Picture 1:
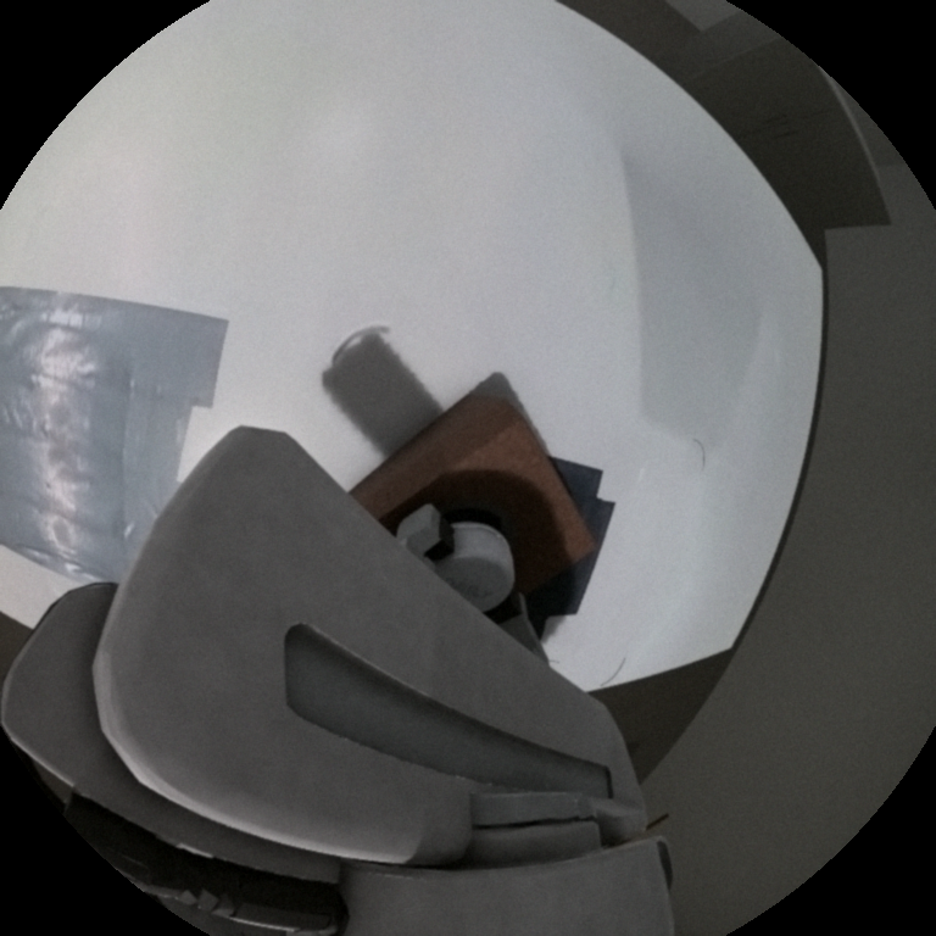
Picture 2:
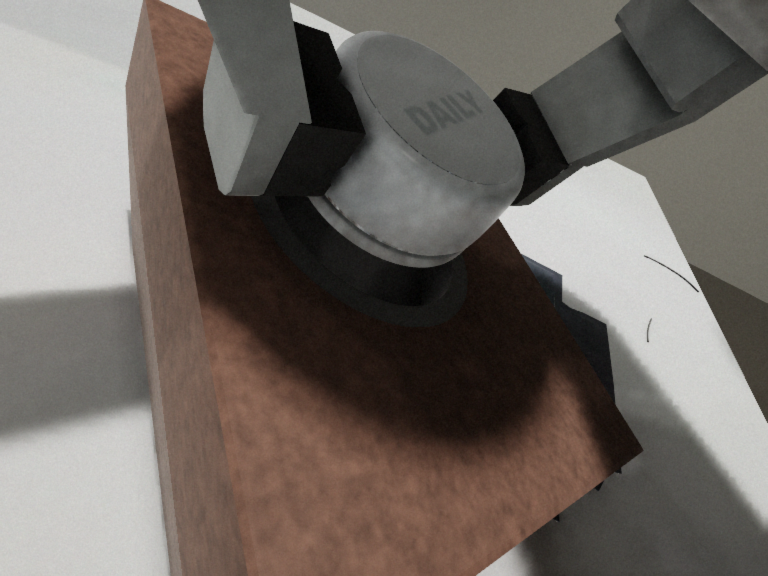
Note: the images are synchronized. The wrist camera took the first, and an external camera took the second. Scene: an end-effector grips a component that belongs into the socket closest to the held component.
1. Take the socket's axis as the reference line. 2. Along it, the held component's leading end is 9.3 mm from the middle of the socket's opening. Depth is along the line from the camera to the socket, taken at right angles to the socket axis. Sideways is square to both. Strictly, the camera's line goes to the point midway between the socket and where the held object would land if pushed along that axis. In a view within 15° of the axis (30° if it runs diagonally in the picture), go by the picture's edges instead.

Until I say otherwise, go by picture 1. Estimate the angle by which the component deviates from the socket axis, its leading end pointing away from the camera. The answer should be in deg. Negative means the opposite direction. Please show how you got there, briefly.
If it were straight, the component would be seen about 46° from end-on
It's seen about 41° from end-on
Its back end leans 46 - 41 = 5° nearer to the camera, so its leading end points further from the camera
Final answer: 5
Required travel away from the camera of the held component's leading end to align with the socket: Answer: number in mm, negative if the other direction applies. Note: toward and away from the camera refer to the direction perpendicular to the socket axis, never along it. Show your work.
Picture 1: leading end at (465, 557), socket at (462, 547)
Picture 2: leading end at (388, 181), socket at (372, 216)
Let g be the gap along the axis, d the offset away from picture 1's camera, and s the offset to the right in picture 1
s ≈ -0.2 mm
In picture 1 it looks 4.9 mm out along the axis: 0.7 g + 0.71 d = 4.9
In picture 2 it looks -1.9 mm across the axis (right is positive): 0.88 d - 0.47 s = -1.9
Solving: g = 9.3 mm, d = -2.3 mm
Final answer: 2.3
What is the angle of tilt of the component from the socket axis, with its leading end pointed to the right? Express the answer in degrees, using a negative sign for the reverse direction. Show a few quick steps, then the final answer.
Leading end at (465, 557)
10 mm back along its center line: (467, 572)
If it were straight, that would be at (470, 573)
The difference has a component of 3.4 px to the left
At about 2.34 px/mm, that's 3.4 / 2.34 = 1.5 mm
Its back end leans asin(1.5 / 10) = 9° that way, so its leading end points to the right
Final answer: 9
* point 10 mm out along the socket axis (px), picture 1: (467, 562)
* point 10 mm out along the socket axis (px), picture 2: (399, 183)
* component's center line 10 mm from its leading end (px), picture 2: (416, 145)
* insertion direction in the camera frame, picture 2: [-0.57, 0.56, 0.61]
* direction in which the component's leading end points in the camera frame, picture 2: [-0.49, 0.47, 0.74]
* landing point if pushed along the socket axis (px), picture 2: (363, 212)
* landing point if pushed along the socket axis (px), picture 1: (460, 544)
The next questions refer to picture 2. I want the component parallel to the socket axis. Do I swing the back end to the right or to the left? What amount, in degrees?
1° right
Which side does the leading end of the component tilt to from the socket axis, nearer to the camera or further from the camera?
further
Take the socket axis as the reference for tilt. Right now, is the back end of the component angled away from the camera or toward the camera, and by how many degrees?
Toward the camera, 10 degrees
